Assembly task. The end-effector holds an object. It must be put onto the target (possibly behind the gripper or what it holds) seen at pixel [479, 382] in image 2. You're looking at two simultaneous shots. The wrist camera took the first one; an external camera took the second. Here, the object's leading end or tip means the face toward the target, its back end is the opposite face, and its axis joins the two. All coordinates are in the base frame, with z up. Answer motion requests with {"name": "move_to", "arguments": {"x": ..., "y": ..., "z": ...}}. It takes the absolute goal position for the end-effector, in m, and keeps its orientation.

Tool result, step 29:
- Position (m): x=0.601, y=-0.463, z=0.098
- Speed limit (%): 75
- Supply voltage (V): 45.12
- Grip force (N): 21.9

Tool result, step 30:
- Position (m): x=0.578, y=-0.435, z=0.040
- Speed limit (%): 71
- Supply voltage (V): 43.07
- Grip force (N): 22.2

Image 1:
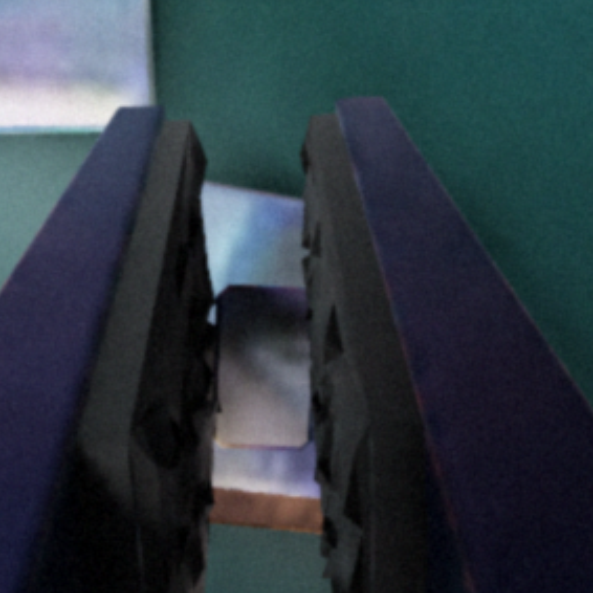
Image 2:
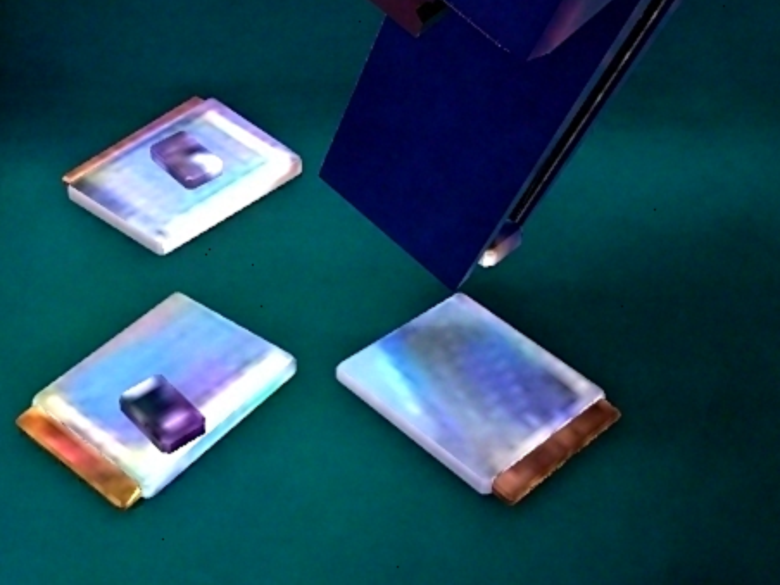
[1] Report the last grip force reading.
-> 22.2 N
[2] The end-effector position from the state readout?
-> x=0.578, y=-0.435, z=0.040
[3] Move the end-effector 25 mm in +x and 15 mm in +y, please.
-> {"name": "move_to", "arguments": {"x": 0.603, "y": -0.420, "z": 0.040}}
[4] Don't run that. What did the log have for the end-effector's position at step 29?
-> x=0.601, y=-0.463, z=0.098
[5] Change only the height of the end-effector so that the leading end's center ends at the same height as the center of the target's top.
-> {"name": "move_to", "arguments": {"x": 0.578, "y": -0.435, "z": 0.008}}
